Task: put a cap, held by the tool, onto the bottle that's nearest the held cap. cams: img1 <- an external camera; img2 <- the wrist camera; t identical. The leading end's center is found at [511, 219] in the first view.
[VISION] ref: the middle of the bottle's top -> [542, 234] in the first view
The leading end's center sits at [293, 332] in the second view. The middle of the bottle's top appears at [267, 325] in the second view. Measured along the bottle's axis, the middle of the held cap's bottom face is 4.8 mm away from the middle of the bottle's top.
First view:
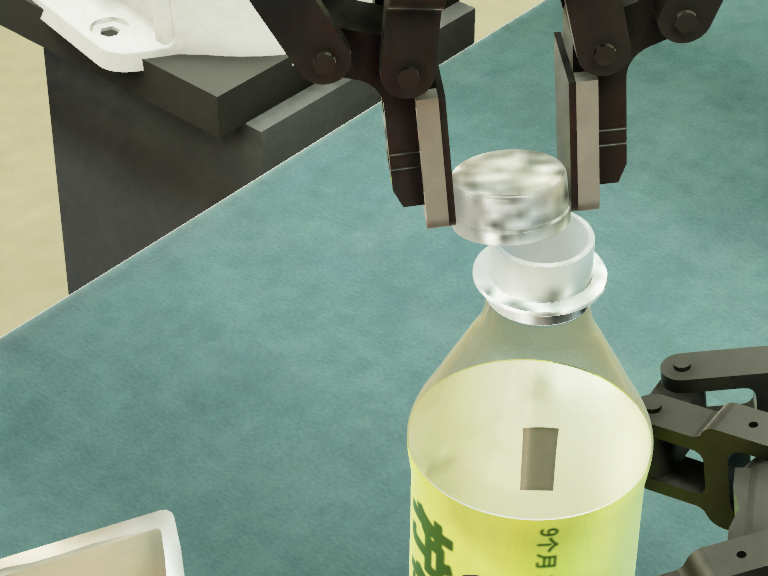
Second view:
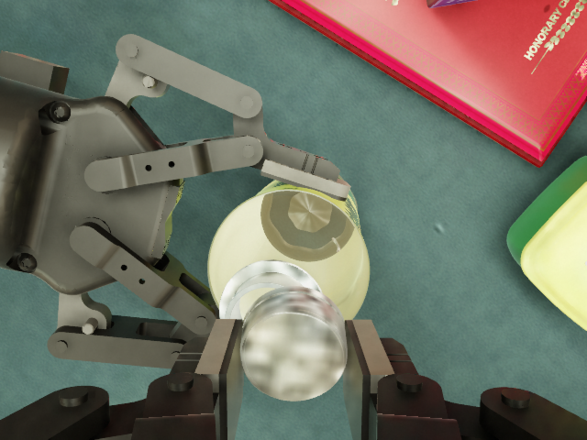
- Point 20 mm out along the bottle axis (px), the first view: [545, 163]
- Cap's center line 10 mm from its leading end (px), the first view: [508, 181]
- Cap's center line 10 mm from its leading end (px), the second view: [293, 352]
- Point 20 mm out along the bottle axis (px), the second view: [258, 353]
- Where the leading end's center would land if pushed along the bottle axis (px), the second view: [295, 326]
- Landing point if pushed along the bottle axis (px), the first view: [510, 236]

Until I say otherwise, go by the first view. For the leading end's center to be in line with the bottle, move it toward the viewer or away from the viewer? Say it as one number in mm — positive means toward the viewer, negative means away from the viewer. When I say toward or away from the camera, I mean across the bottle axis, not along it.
-1

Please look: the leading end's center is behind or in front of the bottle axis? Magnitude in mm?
In front, 1 mm

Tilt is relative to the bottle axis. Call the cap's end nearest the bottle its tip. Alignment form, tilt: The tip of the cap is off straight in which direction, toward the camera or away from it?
The tip is off straight by 9° toward the camera.

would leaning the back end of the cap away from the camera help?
no

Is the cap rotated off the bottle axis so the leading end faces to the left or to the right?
Right

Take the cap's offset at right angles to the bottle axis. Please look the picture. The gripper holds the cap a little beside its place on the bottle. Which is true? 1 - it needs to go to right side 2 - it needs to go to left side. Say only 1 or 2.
1

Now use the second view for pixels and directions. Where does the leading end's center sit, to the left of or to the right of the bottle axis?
Right

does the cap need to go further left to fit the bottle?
yes
